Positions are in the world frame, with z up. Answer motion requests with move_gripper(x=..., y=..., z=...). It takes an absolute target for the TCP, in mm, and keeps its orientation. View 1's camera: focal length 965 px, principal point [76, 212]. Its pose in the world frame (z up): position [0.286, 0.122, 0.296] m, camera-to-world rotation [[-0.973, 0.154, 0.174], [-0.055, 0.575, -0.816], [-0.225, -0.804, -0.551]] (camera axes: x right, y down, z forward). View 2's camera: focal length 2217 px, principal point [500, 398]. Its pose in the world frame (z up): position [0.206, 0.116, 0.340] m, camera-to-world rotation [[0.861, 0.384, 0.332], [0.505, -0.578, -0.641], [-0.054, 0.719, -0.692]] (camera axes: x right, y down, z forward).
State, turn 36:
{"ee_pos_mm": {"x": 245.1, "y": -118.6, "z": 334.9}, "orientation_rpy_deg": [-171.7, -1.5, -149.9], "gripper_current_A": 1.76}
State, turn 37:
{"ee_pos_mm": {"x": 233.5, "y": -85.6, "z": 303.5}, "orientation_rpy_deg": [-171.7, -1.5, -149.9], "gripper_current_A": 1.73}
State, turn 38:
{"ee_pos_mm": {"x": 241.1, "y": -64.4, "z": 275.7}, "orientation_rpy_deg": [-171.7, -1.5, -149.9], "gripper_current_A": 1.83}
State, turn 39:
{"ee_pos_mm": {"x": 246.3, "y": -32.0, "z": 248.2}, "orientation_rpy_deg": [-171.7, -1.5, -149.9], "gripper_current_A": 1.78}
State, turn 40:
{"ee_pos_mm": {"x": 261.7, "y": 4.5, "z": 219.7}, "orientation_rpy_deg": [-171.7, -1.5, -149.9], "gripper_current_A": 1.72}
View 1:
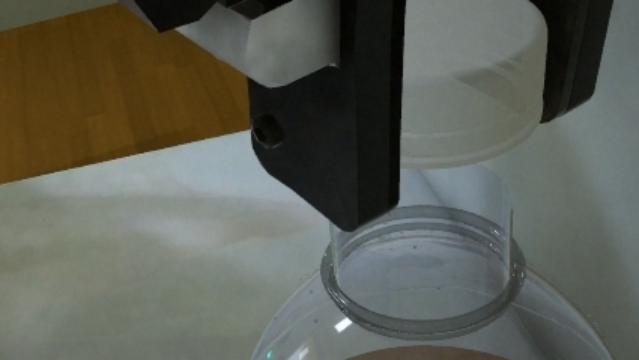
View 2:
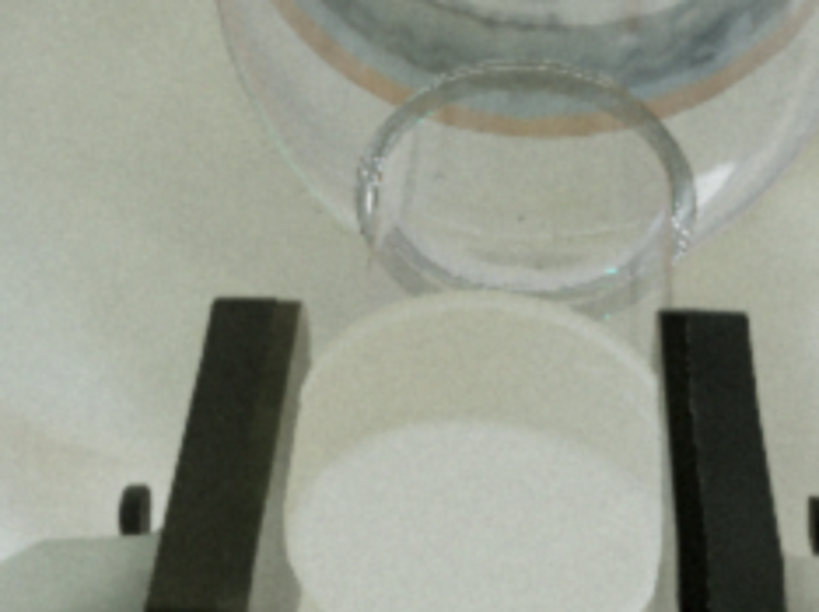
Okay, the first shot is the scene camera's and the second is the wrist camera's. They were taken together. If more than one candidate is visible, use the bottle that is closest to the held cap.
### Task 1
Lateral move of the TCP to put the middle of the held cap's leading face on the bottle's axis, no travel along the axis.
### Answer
move_gripper(x=263.3, y=5.2, z=219.7)

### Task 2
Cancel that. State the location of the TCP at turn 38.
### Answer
{"x": 241.1, "y": -64.4, "z": 275.7}
